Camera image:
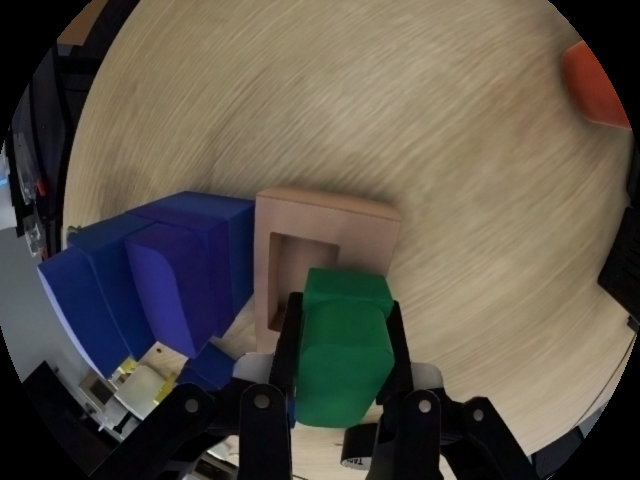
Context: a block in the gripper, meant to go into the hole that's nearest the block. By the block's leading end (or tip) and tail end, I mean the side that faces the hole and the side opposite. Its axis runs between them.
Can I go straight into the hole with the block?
Not yet. Swing the block's tail end 7° left and 2° away from the camera, pivoting on its leading end. Shift the block 23.1 mm left and 1.9 mm towards the camera. Then push it straight in.
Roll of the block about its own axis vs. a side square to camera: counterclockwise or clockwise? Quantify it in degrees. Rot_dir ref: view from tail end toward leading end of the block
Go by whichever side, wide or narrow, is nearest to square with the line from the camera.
clockwise, 9°
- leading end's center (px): (336, 327)
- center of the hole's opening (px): (297, 294)
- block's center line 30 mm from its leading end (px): (336, 380)
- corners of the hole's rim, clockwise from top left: (270, 231), (340, 245), (320, 342), (267, 328)
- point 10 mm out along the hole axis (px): (292, 306)
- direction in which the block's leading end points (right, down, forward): [0.05, -0.36, 0.93]
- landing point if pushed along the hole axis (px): (339, 310)
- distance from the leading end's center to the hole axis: 23.2 mm
